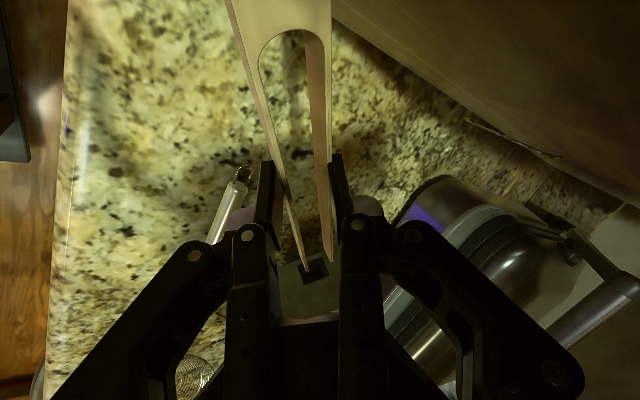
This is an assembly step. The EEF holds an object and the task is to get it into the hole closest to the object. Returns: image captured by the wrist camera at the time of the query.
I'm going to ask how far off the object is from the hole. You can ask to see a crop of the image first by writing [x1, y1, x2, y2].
[250, 210, 350, 310]
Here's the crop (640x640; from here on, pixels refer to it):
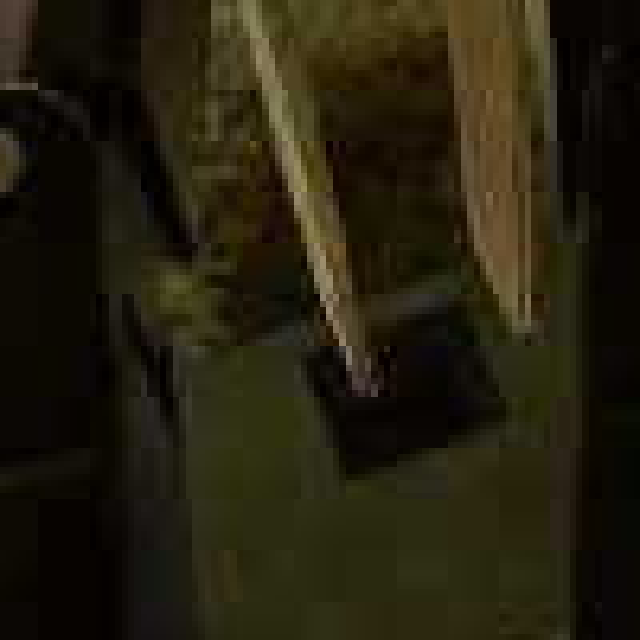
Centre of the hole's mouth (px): [405, 387]
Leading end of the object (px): [426, 316]
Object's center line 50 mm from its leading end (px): [402, 165]
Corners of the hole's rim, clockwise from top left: [301, 356], [461, 297], [511, 418], [345, 481]
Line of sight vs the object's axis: 20 degrees
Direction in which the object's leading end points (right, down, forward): [0.04, 0.52, 0.85]
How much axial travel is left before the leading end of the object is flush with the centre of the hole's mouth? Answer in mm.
Unclear from this far: probably 27 to 57 mm. A closer look would settle it.
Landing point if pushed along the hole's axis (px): [418, 390]
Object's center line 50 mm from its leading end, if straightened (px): [440, 172]
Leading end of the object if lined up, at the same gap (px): [411, 311]
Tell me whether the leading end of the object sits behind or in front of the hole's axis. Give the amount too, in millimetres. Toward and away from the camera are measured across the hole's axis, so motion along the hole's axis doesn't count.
In front, 0.4 mm
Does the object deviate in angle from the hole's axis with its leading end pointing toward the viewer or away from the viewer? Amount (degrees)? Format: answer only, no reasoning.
Toward, 1 degree
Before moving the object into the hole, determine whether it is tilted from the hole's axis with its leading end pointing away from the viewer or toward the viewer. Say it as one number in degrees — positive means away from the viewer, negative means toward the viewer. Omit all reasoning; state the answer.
-1
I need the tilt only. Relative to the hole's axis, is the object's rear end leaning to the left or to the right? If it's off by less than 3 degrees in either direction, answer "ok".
Left
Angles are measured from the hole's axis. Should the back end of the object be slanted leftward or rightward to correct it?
It should be slanted rightward.
